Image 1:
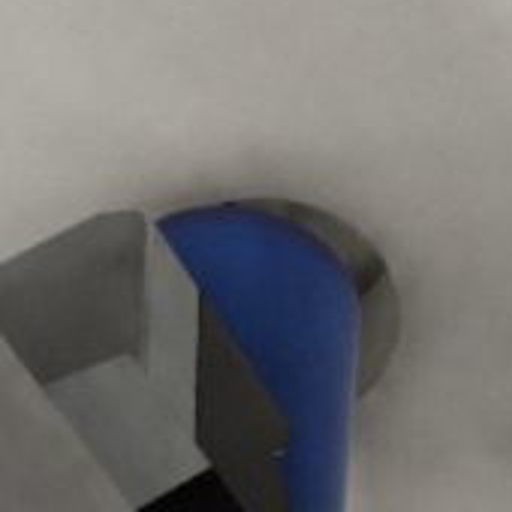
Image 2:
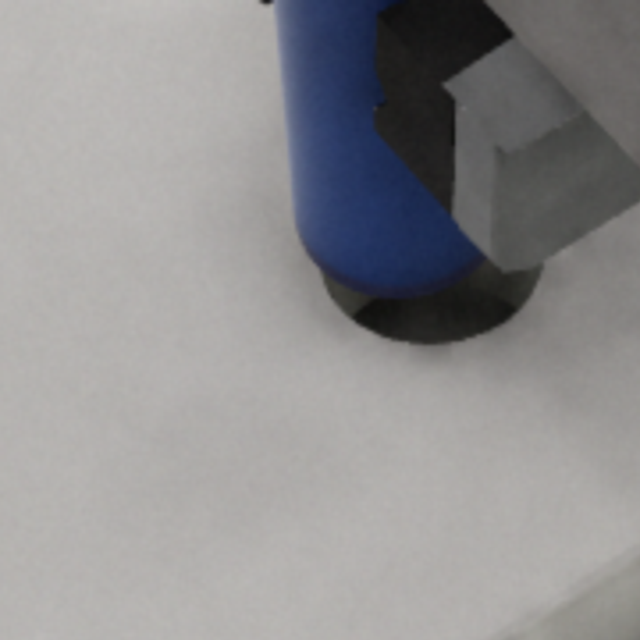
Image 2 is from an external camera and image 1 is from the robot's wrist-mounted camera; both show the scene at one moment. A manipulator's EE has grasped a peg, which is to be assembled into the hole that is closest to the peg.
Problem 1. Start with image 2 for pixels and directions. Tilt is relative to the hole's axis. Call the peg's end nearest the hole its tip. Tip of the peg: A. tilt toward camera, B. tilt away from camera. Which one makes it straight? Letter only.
A

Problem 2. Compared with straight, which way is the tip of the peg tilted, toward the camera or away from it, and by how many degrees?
Away from the camera, 8°

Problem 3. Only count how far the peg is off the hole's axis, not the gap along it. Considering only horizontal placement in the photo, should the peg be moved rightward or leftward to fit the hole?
It should be moved rightward.

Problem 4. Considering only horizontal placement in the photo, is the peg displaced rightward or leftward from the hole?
It's displaced leftward.

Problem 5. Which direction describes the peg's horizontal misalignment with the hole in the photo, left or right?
Left

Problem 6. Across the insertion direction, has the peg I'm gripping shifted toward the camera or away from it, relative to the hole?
It has shifted away from the camera.

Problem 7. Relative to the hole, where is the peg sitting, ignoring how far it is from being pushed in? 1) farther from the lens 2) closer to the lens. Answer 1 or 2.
1

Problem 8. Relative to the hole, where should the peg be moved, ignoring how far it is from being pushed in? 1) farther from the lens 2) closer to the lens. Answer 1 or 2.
2
